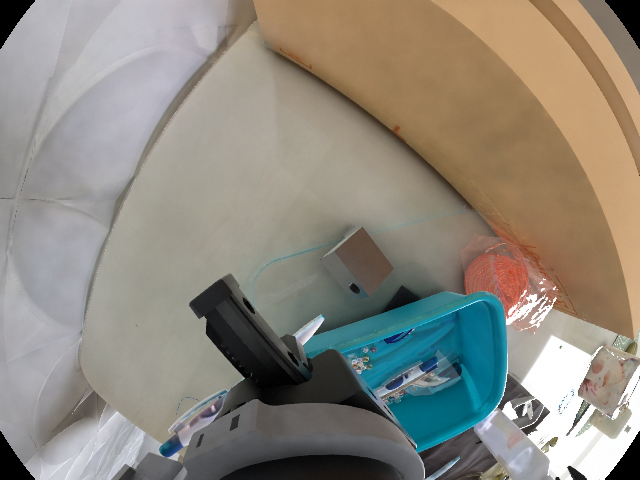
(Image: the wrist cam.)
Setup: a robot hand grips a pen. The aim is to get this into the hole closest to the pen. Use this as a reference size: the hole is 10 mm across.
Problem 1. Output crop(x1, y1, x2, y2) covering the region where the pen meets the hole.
crop(290, 270, 390, 370)
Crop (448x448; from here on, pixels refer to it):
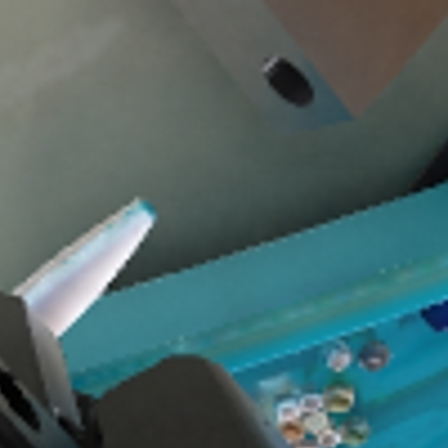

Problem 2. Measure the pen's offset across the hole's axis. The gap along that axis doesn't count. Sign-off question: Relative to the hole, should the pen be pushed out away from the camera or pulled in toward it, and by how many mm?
In toward the camera, 3 mm

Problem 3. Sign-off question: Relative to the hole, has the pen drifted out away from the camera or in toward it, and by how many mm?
Out away from the camera, 3 mm
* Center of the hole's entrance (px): (288, 82)
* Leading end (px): (149, 206)
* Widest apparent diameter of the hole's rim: 63 px
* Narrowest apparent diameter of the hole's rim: 32 px
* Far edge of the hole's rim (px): (276, 93)
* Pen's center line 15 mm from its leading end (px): (77, 274)
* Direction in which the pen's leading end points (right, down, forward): [0.68, -0.54, 0.50]
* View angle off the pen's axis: 71°
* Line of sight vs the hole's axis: 60°
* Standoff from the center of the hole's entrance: 30 mm
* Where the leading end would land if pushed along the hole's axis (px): (273, 82)
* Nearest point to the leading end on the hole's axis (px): (162, 208)
